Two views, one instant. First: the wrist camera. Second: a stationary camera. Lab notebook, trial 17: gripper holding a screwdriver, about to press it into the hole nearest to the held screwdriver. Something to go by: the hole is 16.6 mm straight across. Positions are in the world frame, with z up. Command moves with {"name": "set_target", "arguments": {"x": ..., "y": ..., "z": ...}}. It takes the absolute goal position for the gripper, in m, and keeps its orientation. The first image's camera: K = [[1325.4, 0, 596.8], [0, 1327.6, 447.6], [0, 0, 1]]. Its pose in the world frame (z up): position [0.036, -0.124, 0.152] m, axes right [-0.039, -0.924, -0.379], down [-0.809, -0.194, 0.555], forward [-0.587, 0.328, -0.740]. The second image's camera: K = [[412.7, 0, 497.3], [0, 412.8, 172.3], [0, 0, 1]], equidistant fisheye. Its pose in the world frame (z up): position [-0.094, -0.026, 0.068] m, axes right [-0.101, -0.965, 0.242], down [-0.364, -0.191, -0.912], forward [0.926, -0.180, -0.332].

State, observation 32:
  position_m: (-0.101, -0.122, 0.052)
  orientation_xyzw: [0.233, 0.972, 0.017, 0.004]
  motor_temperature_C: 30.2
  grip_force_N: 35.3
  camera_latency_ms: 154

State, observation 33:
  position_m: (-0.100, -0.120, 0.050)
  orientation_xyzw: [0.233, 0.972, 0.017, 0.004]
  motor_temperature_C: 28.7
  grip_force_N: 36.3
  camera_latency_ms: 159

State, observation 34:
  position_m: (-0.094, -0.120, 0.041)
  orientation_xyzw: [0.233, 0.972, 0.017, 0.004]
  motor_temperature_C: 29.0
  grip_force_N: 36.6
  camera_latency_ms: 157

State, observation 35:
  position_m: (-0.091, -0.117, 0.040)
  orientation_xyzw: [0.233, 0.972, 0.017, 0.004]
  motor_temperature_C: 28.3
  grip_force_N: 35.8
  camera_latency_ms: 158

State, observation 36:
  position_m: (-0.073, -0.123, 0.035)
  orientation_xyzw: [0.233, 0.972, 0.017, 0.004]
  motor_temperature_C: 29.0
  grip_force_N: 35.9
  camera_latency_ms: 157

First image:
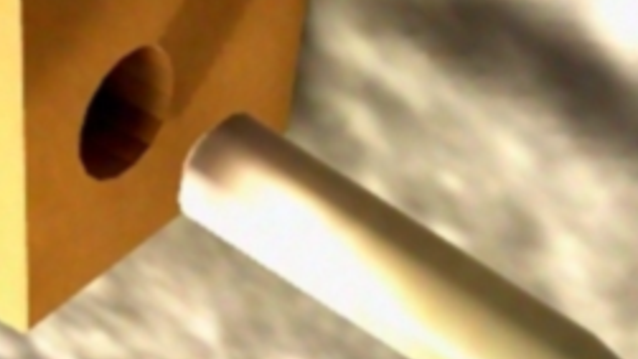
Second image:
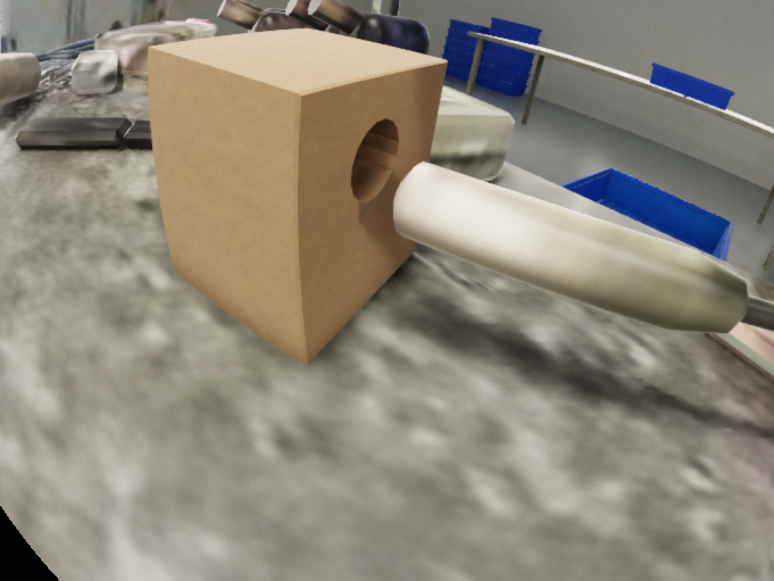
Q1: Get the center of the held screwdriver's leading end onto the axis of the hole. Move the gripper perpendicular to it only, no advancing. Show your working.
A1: Now at (-0.073, -0.123, 0.035)
Move by (0.002, -0.001, 0.003)
x: -0.073 + 0.002 = -0.071
y: -0.123 - 0.001 = -0.124
z: 0.035 + 0.003 = 0.038
=> {"name": "set_target", "arguments": {"x": -0.071, "y": -0.124, "z": 0.038}}

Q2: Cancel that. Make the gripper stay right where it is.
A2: {"name": "set_target", "arguments": {"x": -0.073, "y": -0.123, "z": 0.035}}

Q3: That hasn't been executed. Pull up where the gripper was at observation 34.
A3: (-0.094, -0.120, 0.041)
